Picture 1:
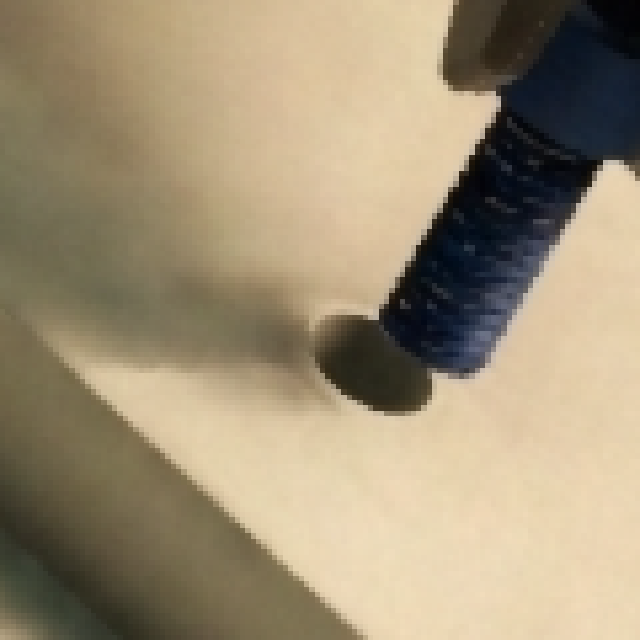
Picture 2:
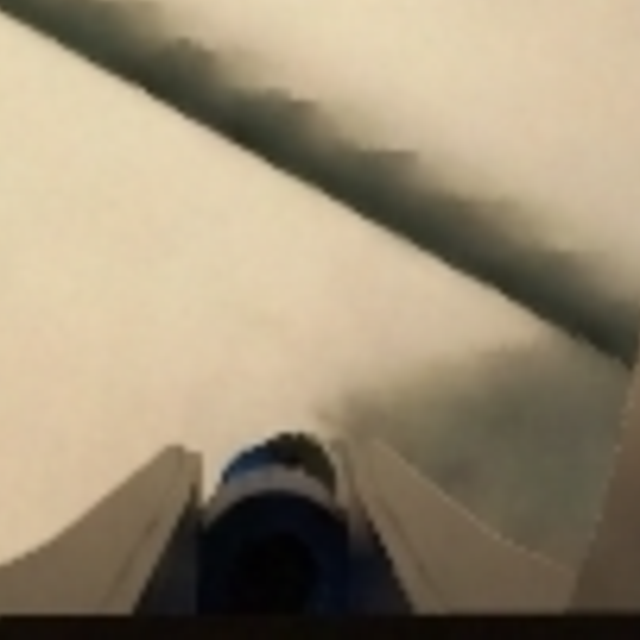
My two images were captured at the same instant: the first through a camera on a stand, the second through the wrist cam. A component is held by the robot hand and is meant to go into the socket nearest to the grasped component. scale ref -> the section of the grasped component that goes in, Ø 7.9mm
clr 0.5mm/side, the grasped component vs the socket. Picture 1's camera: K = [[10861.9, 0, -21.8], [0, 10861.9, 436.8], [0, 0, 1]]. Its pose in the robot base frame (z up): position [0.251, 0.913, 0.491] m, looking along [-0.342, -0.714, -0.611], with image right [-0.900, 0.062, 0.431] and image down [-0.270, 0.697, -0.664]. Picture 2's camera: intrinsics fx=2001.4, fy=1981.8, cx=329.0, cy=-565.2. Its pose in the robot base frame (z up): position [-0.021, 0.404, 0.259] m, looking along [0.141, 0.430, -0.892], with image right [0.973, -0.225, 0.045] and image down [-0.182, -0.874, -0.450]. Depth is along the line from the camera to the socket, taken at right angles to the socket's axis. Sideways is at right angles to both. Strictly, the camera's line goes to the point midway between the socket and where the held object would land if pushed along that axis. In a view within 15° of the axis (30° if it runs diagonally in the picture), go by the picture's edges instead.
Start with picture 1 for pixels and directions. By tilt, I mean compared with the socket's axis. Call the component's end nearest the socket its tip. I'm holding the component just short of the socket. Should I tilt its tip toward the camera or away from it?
Away from the camera.

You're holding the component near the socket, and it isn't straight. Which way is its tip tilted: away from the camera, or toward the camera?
toward

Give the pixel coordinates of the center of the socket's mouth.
(371, 362)

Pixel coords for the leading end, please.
(429, 343)

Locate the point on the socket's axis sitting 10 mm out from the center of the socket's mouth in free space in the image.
(440, 260)

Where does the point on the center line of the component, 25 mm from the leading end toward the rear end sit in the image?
(603, 44)

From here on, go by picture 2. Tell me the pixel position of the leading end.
(263, 494)

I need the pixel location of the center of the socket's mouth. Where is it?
(293, 491)

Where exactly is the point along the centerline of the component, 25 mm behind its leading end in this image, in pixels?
(273, 576)

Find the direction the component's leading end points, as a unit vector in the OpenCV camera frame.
[-0.06, 0.28, 0.96]

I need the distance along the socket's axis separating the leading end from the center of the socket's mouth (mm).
3.3 mm

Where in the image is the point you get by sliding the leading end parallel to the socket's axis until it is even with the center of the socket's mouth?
(263, 493)

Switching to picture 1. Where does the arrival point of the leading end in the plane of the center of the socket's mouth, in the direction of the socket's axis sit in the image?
(406, 376)

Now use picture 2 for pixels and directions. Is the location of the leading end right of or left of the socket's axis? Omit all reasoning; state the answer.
left

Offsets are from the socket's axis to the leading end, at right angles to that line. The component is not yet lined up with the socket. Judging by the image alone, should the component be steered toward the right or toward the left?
Toward the right
